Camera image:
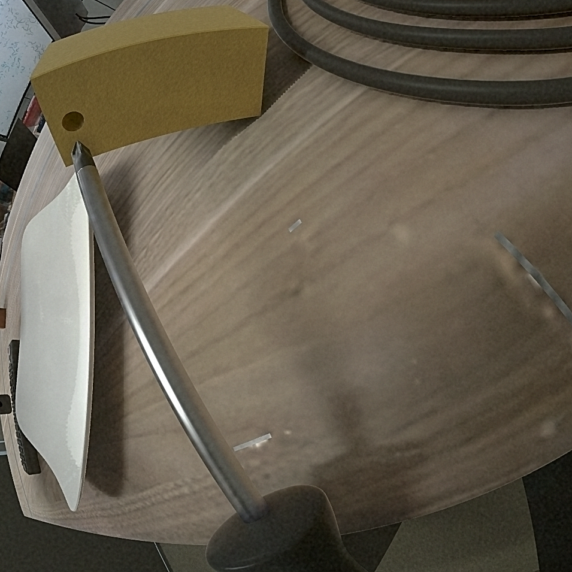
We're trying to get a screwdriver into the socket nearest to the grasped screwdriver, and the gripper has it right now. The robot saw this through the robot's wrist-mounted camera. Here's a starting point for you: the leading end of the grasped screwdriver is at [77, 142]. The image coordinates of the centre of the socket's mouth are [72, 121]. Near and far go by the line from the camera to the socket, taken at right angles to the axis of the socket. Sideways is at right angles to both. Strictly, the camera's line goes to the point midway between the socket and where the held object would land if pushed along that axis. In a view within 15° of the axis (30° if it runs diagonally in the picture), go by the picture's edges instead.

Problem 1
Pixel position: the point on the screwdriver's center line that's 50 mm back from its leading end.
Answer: [126, 279]
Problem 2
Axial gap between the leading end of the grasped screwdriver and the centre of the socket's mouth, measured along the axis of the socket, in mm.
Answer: 5.1 mm
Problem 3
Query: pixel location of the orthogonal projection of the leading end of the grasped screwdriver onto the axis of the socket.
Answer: [72, 129]
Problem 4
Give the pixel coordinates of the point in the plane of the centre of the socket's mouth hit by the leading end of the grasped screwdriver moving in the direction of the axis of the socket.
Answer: [78, 134]
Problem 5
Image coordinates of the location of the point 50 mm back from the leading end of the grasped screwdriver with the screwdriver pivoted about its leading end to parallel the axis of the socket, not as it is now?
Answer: [81, 275]
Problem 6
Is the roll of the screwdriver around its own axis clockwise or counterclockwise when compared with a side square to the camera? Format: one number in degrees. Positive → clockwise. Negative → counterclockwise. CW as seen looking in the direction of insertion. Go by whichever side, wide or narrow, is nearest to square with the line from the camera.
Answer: -32
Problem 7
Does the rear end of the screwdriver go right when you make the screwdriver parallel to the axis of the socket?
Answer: No
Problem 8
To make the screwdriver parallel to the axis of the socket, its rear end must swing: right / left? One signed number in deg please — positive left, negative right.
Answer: 12
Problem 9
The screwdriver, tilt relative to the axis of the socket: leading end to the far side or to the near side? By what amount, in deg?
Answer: Near side, 6 degrees
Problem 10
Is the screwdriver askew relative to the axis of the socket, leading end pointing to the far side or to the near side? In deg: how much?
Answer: Near side, 6 degrees
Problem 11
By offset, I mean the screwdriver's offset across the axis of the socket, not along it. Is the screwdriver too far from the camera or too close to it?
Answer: Too far from the camera, by 4.5 mm.
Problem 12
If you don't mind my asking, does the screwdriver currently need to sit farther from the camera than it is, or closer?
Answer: closer
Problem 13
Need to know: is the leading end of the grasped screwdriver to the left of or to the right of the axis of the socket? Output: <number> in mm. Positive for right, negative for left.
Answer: 2.0
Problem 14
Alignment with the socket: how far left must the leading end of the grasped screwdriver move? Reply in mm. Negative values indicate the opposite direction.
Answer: 2.0
